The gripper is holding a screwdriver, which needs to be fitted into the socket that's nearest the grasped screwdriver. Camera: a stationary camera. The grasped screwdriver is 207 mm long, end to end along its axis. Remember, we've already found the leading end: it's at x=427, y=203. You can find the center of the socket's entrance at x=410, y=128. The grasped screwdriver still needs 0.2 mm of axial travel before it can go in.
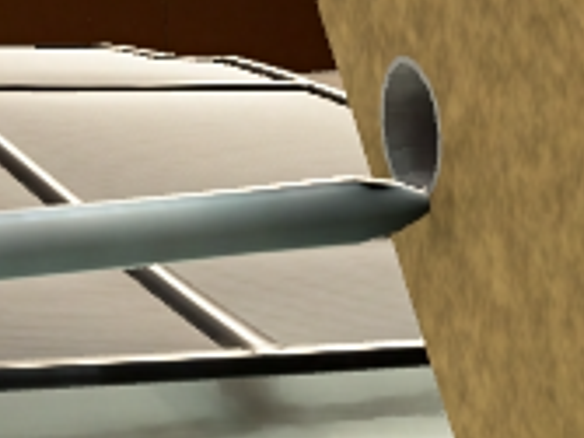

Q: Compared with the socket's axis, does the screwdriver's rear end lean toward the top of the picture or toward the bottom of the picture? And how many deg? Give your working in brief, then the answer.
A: Leading end at x=427, y=203
20 mm back along its center line: x=179, y=226
If it were straight, that would be at x=182, y=229
The difference has a component of 3.2 px toward the top of the picture
At about 13.31 px/mm, that's 3.2 / 13.31 = 0.2 mm
Its rear end leans asin(0.2 / 20) = 1° that way, so its leading end points toward the bottom of the picture
So: 1° up

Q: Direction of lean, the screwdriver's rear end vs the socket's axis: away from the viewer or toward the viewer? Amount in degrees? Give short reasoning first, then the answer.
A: If it were straight, the screwdriver would be seen about 67° from end-on
It's seen about 68° from end-on
Its rear end leans 68 - 67 = 1° away from the viewer, so its leading end points toward the viewer
So: 1° away

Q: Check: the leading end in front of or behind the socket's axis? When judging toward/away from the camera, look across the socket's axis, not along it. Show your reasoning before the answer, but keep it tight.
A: Leading end at x=427, y=203, socket at x=410, y=128
Gap along the axis ≈ 0.2 mm
Pushed straight in, it lands at x=430, y=203
Its miss has a component of 12.0 px toward the viewer
Scale that way ≈ 5.0 px/mm
Offset = 12.0 / 5.0 = 2.4 mm
So: In front

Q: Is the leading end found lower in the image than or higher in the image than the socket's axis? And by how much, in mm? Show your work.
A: Leading end at x=427, y=203, socket at x=410, y=128
Gap along the axis ≈ 0.2 mm
Pushed straight in, it lands at x=430, y=203
Its miss has a component of 76.0 px toward the bottom of the picture
Scale that way ≈ 12.59 px/mm
Offset = 76.0 / 12.59 = 6.0 mm
So: 6.0 mm lower

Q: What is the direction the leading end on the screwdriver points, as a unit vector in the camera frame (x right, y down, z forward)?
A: [0.86, -0.10, 0.51]

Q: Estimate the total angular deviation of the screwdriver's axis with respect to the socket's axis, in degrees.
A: 2
